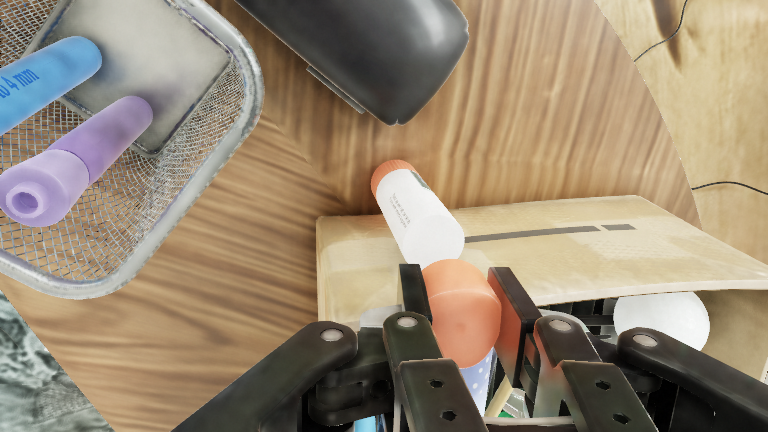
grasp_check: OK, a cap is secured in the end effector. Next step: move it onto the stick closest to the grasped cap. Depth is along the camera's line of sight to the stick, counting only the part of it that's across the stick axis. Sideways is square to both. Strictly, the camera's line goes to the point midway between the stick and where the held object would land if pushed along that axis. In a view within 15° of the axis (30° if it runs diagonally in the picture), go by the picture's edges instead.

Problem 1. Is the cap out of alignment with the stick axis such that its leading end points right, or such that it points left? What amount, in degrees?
right, 4.2°
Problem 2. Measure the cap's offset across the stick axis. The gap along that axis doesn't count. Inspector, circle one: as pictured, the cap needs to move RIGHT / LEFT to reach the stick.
Right
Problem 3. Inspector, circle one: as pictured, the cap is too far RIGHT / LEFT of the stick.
Left
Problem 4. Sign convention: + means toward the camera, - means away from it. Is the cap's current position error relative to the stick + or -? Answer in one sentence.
The error is -.
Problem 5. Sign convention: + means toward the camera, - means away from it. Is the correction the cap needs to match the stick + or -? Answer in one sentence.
The correction is +.
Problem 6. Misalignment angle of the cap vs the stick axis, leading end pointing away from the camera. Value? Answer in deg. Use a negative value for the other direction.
13.1
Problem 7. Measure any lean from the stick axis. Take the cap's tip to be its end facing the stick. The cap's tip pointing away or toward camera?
away
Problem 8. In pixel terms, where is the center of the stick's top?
(433, 244)
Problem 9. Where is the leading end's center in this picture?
(449, 296)
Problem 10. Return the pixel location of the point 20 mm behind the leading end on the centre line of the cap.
(458, 321)
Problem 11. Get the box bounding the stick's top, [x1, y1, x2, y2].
[402, 214, 464, 272]
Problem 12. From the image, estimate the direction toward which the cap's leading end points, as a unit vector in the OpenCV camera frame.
[-0.01, -0.23, 0.97]
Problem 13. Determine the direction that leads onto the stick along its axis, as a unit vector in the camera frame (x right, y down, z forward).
[-0.18, -0.38, 0.91]
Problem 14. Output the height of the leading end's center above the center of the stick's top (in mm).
33.5 mm
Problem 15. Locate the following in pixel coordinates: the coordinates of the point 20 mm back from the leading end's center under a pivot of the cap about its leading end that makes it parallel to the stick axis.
(469, 330)
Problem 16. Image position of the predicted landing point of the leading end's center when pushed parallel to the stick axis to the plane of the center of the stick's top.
(425, 253)
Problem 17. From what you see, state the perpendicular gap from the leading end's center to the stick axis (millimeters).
5.2 mm
